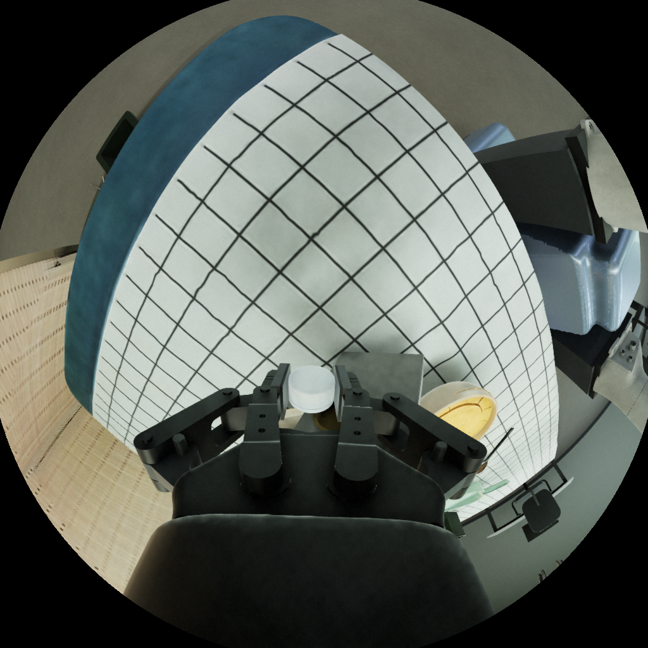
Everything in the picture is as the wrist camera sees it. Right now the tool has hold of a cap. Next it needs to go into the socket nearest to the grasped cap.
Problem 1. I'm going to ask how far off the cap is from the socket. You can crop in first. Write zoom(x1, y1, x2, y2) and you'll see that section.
zoom(250, 330, 390, 470)
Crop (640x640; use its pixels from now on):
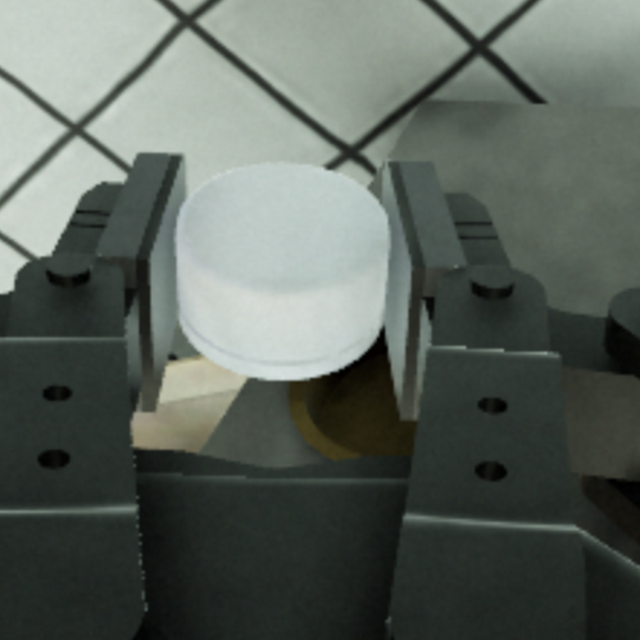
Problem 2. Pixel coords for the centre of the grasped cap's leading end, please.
[281, 306]
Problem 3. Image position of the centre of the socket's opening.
[409, 375]
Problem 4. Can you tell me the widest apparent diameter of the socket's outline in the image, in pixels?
216
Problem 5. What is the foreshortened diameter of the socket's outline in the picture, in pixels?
152
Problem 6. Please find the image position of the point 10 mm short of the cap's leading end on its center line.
[282, 256]
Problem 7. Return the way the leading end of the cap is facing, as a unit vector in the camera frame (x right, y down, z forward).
[-0.05, 0.91, 0.42]
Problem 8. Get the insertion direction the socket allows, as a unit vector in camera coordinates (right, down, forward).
[0.21, 0.89, 0.41]
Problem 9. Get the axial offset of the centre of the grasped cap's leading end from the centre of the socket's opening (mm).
15.0
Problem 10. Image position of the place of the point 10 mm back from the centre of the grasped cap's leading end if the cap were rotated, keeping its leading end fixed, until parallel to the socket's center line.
[264, 257]
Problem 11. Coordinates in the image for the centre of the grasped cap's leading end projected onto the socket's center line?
[391, 306]
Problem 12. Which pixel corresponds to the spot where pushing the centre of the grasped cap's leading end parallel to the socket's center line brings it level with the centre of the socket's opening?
[304, 373]
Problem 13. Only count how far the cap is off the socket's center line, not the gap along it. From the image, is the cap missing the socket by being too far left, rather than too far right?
Yes
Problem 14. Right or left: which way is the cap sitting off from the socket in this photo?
left
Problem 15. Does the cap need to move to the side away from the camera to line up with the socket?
No
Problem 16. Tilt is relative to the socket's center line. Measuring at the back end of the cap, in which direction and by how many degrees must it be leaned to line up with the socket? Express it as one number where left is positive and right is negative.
+15°
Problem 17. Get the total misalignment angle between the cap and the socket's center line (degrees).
15
